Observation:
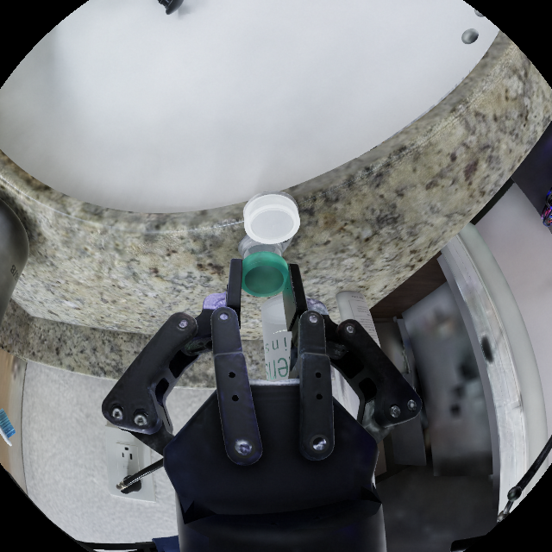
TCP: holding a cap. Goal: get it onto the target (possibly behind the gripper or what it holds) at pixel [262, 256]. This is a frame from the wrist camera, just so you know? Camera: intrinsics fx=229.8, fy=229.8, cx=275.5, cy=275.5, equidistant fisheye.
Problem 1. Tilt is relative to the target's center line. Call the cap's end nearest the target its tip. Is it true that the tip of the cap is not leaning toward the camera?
Yes
